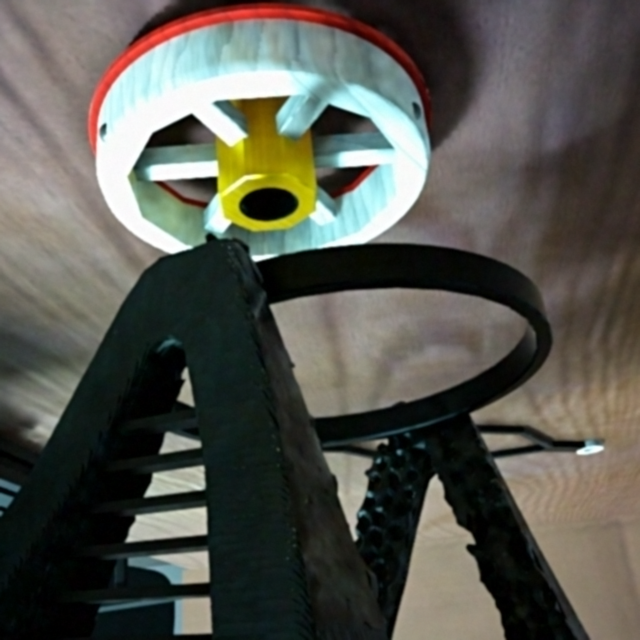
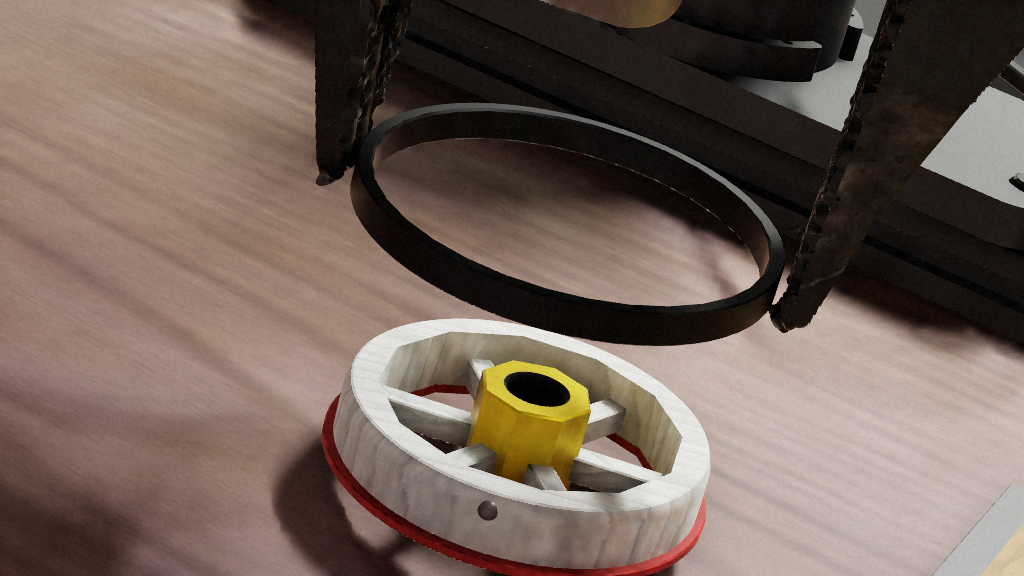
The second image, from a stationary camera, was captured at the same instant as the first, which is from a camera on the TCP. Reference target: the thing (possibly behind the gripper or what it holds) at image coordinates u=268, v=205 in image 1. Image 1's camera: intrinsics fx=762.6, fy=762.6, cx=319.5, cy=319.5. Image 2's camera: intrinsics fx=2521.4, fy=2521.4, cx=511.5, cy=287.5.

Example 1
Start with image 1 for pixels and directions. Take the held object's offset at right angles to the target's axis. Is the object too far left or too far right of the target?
right
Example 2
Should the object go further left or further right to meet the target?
left
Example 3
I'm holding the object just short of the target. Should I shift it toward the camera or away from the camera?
I should shift it away from the camera.
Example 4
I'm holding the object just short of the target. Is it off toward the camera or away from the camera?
It's off toward the camera.
